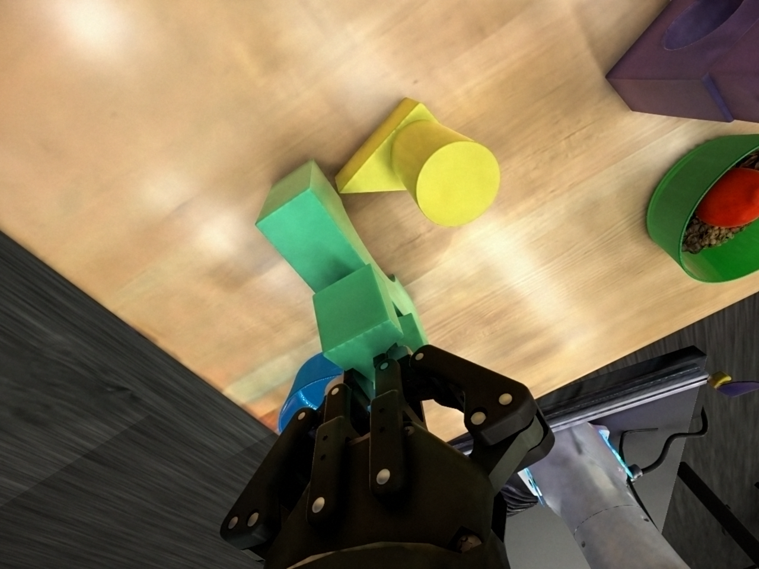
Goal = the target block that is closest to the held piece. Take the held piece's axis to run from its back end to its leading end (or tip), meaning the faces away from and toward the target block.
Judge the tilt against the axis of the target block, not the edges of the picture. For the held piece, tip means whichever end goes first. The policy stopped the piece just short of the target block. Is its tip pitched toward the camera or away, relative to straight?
Its tip is pitched toward the camera.
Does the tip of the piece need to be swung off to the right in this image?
Yes.
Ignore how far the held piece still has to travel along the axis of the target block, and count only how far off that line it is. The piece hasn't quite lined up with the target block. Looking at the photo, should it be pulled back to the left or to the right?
It should be pulled back to the left.
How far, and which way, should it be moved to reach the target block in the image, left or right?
7.1 mm left
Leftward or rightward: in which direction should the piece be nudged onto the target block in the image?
Leftward
